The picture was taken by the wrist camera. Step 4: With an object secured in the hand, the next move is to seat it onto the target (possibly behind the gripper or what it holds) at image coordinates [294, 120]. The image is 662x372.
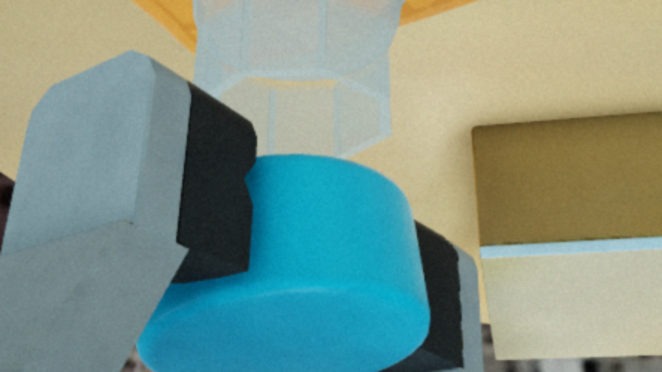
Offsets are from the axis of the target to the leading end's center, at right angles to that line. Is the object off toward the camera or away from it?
toward

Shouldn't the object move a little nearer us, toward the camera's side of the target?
No

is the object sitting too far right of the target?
no

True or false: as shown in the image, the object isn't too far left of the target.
False

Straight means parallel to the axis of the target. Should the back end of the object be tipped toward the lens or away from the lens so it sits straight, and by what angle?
Away from the lens, 5.0°

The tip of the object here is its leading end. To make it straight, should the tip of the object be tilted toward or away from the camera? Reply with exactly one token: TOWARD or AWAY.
TOWARD

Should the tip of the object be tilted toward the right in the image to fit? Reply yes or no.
yes

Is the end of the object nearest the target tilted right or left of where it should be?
left

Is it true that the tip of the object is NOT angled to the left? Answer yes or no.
no
